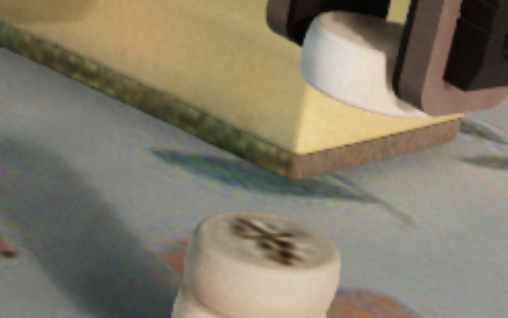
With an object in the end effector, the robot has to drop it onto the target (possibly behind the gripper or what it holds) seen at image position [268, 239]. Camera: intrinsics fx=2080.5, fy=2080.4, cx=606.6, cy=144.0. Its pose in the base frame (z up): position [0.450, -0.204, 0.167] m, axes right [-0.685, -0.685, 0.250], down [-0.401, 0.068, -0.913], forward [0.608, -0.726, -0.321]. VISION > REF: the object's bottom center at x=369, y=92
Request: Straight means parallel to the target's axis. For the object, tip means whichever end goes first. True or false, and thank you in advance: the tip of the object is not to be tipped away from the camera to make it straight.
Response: False
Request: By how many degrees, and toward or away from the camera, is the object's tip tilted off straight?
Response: 3 degrees, toward the camera.
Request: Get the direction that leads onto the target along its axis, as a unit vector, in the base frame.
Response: [0.00, 0.00, -1.00]
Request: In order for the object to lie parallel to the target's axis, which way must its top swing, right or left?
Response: Left
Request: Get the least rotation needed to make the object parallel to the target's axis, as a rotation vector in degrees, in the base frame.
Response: [-4, 0, 0]
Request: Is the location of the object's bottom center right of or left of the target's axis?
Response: Right
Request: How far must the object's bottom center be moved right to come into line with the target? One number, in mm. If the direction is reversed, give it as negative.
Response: -11
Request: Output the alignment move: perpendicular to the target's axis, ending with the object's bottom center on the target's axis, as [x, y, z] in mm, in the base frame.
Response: [-1.5, 15.6, 0.0]
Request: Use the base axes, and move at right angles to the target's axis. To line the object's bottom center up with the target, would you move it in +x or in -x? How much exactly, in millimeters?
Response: 1 mm -x
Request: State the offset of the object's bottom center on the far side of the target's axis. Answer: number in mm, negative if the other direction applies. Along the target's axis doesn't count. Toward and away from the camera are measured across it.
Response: 12
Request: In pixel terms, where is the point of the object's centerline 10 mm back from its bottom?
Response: x=385, y=35
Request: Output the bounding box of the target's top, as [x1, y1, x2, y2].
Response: [195, 208, 340, 273]
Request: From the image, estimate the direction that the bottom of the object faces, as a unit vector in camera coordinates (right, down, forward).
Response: [-0.30, 0.92, 0.26]
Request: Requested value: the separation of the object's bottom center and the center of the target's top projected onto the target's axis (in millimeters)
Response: 24
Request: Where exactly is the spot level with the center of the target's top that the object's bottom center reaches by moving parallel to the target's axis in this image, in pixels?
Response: x=338, y=226
